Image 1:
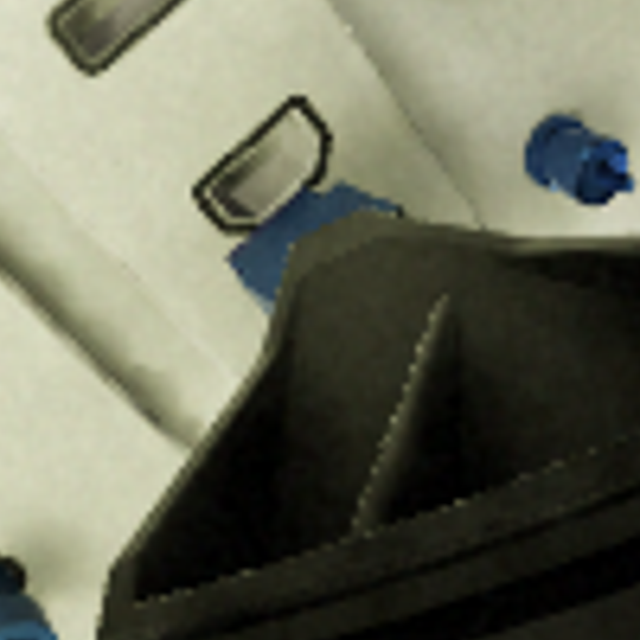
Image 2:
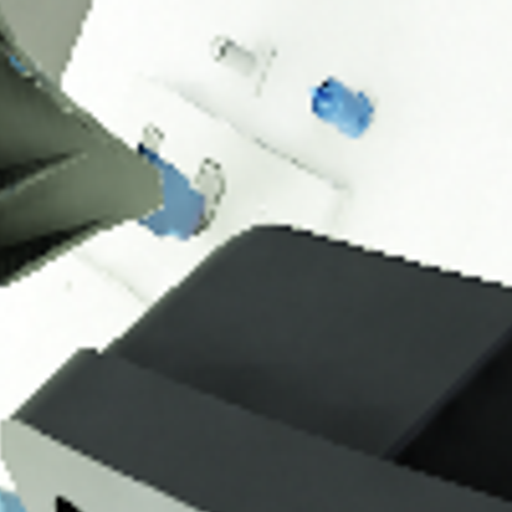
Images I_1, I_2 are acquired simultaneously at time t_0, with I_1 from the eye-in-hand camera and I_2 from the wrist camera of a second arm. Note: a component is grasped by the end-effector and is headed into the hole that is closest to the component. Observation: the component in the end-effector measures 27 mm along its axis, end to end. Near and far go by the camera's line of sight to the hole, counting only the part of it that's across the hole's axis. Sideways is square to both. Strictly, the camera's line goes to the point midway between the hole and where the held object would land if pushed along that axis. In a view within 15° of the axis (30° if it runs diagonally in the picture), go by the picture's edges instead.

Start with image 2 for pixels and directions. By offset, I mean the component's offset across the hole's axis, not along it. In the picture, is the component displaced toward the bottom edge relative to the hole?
Yes

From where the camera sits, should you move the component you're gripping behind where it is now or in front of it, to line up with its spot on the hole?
Behind

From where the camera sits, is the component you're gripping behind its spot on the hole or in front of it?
In front

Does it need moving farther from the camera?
Yes.
